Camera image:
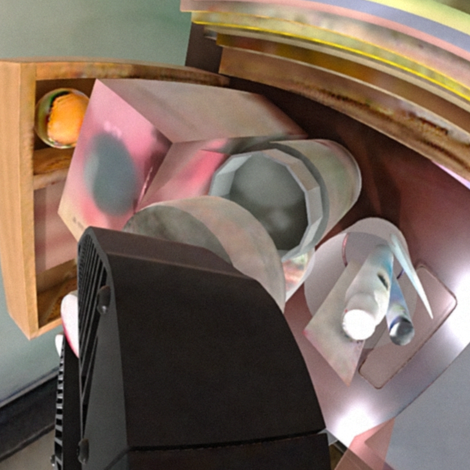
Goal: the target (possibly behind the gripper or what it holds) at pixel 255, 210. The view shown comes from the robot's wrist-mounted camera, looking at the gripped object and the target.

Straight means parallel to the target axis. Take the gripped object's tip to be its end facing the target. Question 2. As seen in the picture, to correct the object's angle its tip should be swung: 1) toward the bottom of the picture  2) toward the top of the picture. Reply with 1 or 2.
2
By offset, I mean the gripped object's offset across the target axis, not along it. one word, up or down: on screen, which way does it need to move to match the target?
up
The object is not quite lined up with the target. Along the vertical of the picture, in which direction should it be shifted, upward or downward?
Upward
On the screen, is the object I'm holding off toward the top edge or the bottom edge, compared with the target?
bottom
